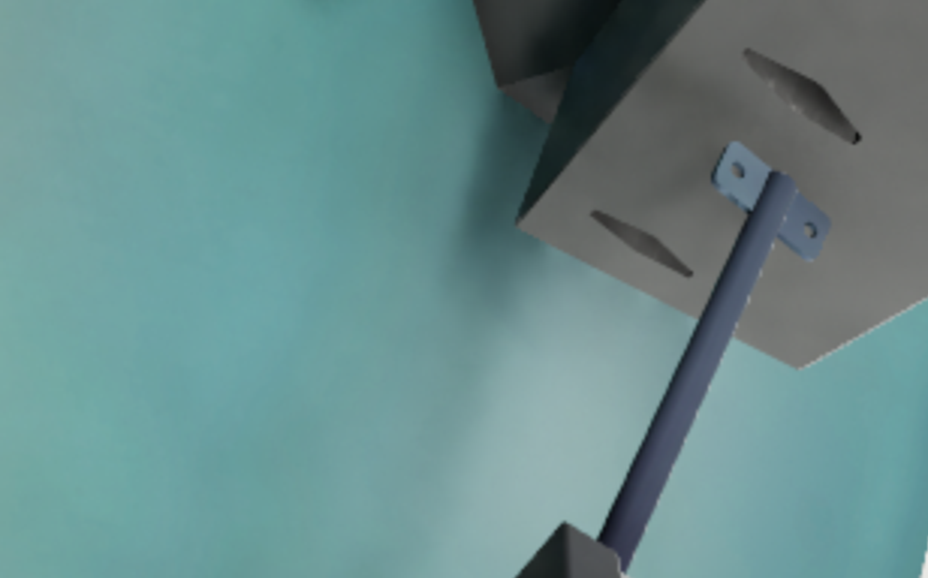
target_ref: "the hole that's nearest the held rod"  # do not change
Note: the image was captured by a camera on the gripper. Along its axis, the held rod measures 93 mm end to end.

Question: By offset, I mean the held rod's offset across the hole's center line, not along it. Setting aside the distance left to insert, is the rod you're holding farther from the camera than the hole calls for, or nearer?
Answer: Farther
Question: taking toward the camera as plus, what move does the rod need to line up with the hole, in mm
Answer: +4 mm
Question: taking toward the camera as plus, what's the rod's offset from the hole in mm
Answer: -4 mm
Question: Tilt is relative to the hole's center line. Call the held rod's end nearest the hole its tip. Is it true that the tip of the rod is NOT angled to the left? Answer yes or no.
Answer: yes
